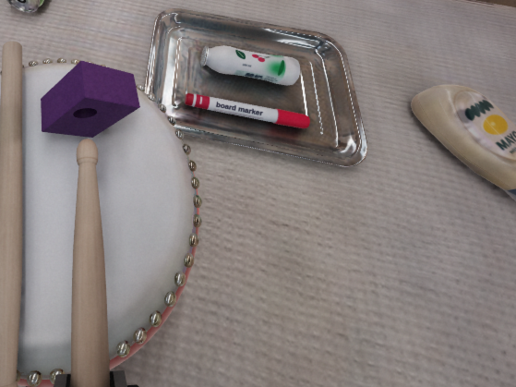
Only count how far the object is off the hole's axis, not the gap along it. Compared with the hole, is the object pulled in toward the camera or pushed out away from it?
Pushed out
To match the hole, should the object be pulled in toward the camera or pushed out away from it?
Pulled in
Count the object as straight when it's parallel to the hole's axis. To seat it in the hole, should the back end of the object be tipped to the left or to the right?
right
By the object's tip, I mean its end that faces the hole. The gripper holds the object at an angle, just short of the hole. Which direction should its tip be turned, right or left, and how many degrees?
Left, 5 degrees
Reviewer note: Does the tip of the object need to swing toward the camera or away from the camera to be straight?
The tip needs to swing 4° toward the camera.
